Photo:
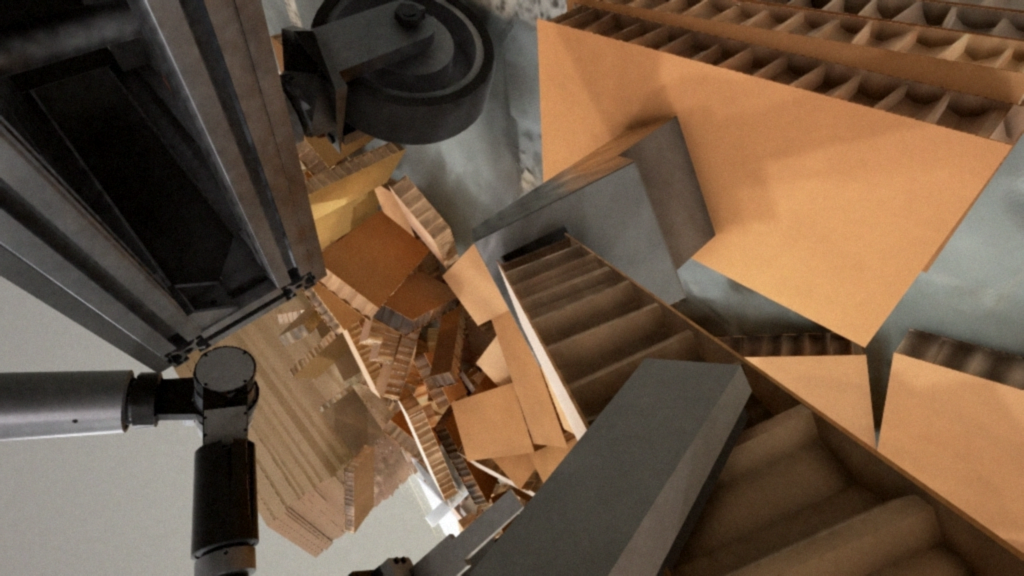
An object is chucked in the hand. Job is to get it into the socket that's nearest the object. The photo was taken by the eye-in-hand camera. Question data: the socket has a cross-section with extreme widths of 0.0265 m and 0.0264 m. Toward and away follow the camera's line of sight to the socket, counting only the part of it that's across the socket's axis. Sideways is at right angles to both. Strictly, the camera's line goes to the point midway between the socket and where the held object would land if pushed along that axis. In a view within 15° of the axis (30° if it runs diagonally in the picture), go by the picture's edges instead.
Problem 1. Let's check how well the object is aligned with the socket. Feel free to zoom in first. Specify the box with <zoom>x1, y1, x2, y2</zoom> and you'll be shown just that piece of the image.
<zoom>370, 170, 640, 440</zoom>
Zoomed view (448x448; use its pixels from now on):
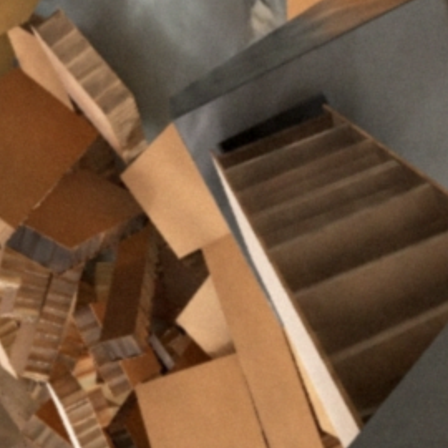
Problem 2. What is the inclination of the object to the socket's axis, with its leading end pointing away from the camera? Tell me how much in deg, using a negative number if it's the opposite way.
0.8
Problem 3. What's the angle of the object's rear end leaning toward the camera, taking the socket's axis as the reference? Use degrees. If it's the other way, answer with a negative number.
0.8
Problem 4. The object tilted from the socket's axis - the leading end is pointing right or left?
left
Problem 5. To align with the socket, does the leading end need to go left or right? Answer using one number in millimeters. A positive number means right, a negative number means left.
3.2
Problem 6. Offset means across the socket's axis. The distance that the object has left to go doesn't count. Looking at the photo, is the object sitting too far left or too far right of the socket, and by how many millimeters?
Too far left, 3.2 mm
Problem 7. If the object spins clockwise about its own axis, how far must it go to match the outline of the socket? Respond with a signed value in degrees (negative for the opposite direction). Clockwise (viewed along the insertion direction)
-6.0
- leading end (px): (286, 181)
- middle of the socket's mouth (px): (297, 169)
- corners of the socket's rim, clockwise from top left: (216, 144), (328, 88), (375, 193), (268, 245)
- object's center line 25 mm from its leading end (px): (316, 219)
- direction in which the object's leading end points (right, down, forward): [-0.16, -0.29, 0.94]
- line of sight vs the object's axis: 20.3°
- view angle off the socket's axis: 20.4°
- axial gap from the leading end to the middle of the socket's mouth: 4.8 mm
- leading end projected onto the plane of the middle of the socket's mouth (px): (283, 174)
